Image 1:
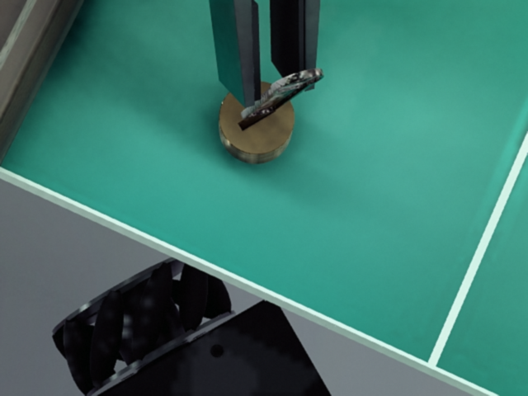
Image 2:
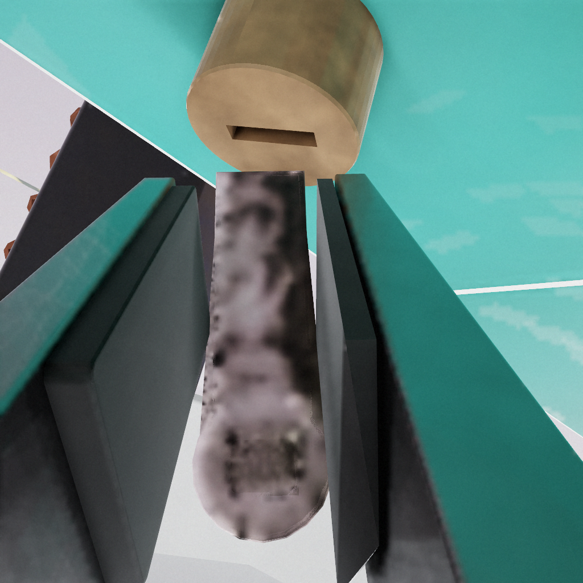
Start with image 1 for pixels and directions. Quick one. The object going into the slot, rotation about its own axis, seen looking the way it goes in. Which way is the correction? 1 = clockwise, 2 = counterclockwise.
2

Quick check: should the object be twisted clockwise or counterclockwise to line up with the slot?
counterclockwise

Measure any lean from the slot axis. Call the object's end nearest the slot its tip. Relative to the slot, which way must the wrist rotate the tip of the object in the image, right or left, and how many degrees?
Right, 16.5 degrees
